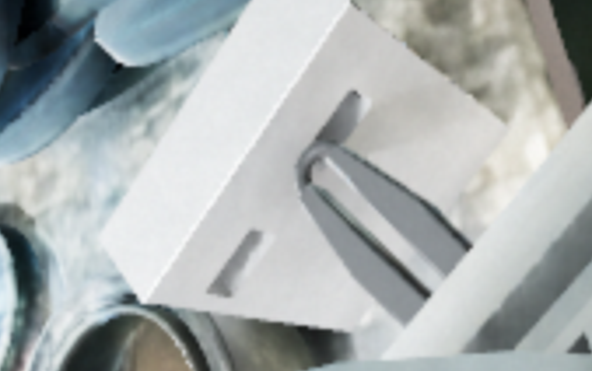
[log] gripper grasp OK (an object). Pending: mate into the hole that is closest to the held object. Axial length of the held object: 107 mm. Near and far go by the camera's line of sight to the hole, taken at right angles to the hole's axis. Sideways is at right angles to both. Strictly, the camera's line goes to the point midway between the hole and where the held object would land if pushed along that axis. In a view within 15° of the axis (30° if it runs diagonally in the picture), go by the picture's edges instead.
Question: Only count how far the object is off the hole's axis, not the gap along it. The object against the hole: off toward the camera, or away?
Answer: toward the camera
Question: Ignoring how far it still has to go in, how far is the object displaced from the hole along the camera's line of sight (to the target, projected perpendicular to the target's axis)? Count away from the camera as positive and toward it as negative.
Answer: -5 mm
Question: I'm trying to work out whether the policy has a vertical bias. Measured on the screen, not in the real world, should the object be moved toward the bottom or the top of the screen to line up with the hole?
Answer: Top
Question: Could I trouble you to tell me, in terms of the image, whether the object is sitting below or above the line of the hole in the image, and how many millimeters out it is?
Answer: Below, 9 mm
